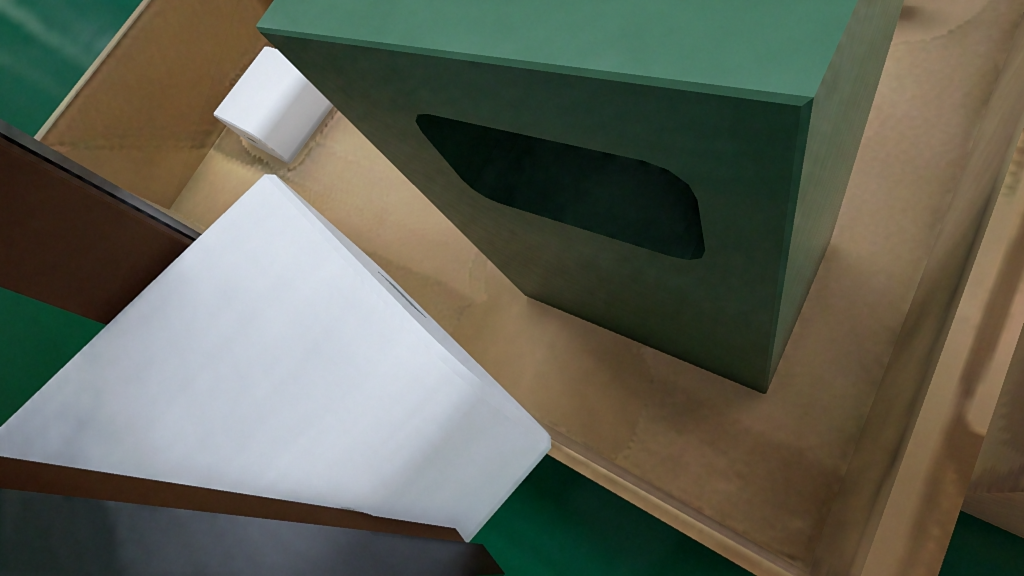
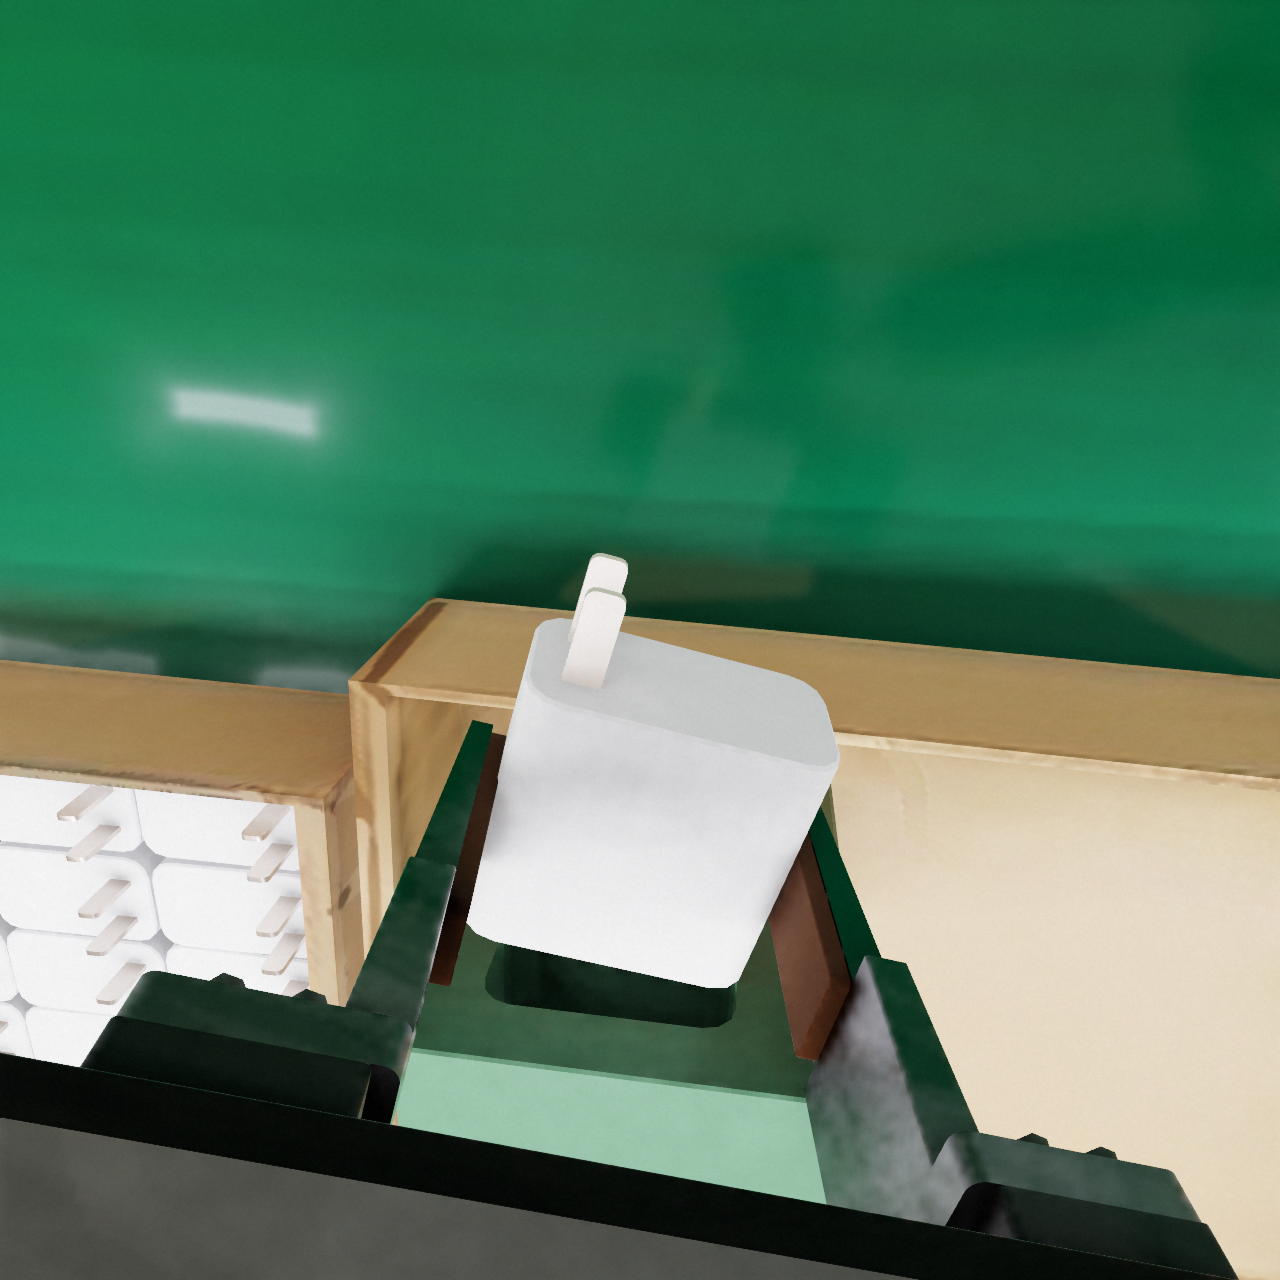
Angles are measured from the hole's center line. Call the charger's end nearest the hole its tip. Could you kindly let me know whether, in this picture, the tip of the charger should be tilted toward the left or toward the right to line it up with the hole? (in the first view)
The tip should be tilted toward the left.

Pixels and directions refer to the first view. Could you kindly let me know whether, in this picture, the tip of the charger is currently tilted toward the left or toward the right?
The tip is tilted toward the right.

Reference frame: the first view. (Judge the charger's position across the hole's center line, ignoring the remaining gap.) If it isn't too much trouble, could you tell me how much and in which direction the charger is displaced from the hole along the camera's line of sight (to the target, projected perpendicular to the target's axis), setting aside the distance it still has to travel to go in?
16.4 mm toward the camera

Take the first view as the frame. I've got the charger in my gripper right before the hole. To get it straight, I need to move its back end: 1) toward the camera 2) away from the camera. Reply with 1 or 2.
1

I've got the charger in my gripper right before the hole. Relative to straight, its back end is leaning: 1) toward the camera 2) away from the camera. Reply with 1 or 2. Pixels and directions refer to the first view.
2

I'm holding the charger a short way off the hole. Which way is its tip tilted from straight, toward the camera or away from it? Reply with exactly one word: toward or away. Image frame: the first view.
toward

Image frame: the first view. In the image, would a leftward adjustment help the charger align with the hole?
No
